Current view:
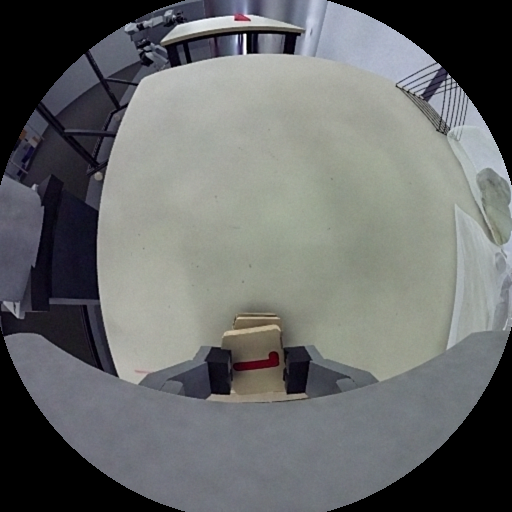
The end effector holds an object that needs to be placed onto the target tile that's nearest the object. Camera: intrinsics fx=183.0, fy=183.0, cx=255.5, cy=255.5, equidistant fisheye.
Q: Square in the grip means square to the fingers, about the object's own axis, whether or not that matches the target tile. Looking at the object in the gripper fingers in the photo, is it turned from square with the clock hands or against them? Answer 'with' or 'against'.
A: against

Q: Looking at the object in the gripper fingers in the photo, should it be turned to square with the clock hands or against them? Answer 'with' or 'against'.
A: with

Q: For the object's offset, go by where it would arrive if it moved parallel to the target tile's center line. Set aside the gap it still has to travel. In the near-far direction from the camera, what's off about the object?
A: It's too far from the camera.

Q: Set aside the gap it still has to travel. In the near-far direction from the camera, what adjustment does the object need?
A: Move it nearer the camera.

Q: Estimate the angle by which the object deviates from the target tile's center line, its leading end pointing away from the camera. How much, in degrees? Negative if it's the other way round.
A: -10

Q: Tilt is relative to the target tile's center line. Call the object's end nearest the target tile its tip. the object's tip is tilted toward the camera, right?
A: yes

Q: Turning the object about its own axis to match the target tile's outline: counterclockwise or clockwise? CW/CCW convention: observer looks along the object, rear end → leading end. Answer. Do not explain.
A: clockwise

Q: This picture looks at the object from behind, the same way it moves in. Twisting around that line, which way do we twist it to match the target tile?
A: Clockwise.

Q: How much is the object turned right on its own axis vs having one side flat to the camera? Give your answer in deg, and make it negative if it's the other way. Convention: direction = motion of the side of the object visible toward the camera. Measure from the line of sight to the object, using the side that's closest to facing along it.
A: -9

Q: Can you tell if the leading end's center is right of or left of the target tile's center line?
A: left

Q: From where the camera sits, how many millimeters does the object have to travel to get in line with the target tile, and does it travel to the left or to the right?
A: 1.7 mm, to the right

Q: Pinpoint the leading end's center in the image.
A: (254, 360)

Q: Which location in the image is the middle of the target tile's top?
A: (257, 348)

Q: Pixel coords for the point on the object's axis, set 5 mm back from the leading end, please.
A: (254, 365)

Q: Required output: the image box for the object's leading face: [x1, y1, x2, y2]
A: [219, 323, 286, 389]

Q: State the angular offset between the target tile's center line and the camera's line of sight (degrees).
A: 18 deg

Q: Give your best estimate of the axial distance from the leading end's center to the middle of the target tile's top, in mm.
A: 13.9 mm

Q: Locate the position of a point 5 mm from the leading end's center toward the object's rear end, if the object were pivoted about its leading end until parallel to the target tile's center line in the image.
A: (254, 364)

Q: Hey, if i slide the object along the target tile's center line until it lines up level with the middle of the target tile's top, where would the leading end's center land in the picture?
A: (254, 351)
